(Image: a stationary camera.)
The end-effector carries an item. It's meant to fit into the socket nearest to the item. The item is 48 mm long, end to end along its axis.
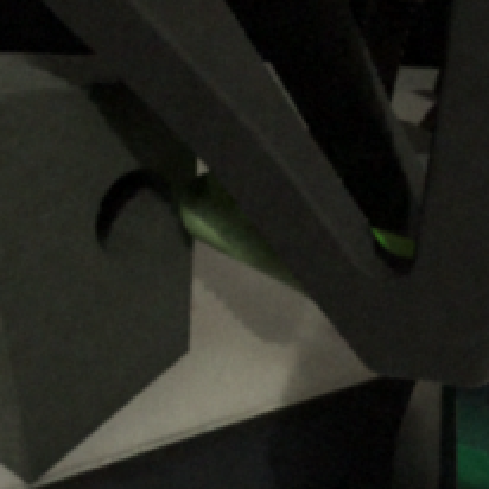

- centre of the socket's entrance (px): [137, 214]
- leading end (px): [204, 199]
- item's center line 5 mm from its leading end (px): [222, 208]
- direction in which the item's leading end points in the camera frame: [-0.75, -0.35, 0.56]
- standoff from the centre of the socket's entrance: 5.1 mm
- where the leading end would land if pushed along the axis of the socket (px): [182, 191]
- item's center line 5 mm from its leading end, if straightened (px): [227, 207]
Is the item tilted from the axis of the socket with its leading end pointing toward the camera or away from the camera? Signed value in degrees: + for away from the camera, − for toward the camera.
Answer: 14
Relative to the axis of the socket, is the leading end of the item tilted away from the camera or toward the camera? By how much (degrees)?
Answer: away, 14 deg
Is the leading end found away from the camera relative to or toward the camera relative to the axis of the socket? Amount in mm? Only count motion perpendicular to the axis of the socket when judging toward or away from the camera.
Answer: away, 9.4 mm
